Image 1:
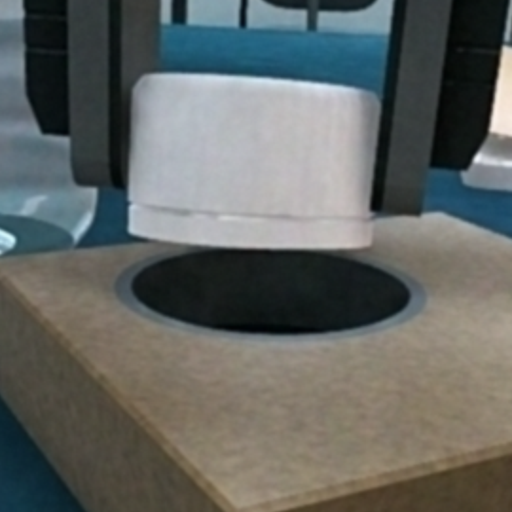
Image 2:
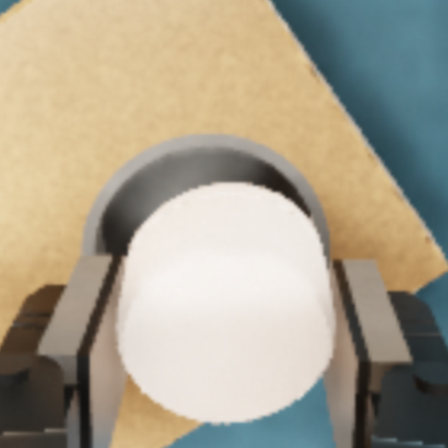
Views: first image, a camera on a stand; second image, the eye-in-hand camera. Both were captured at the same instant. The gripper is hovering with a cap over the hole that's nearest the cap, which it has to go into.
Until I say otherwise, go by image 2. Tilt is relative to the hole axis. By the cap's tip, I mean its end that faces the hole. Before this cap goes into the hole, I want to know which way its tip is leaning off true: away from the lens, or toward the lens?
Toward the lens
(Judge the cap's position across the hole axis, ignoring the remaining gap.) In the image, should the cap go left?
Yes
